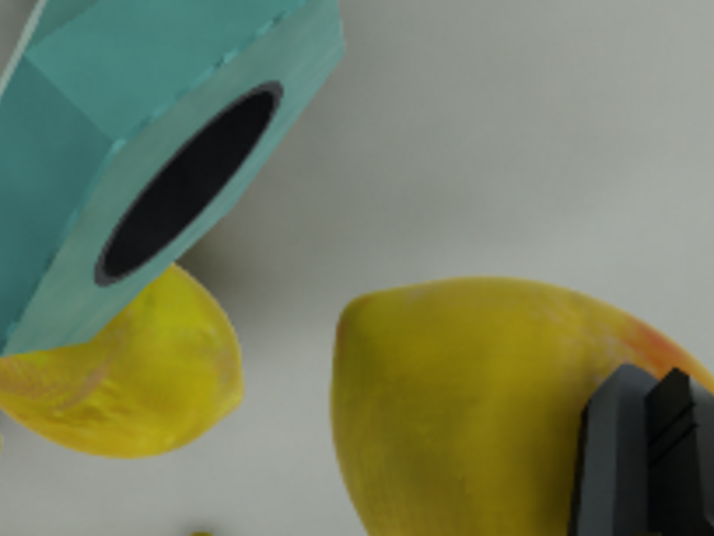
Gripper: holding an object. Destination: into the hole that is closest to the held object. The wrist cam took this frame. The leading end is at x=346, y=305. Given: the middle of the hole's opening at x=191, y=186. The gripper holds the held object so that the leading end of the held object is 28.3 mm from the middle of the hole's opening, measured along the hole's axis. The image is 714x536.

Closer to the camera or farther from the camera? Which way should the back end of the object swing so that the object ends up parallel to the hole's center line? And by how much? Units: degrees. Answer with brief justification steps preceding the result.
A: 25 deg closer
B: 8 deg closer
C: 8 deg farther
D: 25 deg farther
If it were straight, the object would be seen about 89° from end-on
It's seen about 81° from end-on
Its back end leans 89 - 81 = 8° closer to the camera, so its leading end points farther from the camera
=> C

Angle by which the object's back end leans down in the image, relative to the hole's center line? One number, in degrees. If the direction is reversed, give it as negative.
0

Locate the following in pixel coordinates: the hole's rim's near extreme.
x=167, y=165

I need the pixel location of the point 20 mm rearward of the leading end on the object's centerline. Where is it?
x=453, y=398

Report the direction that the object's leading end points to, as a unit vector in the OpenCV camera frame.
[-0.75, -0.62, 0.24]

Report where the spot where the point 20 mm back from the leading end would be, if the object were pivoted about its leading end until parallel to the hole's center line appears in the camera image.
x=452, y=398
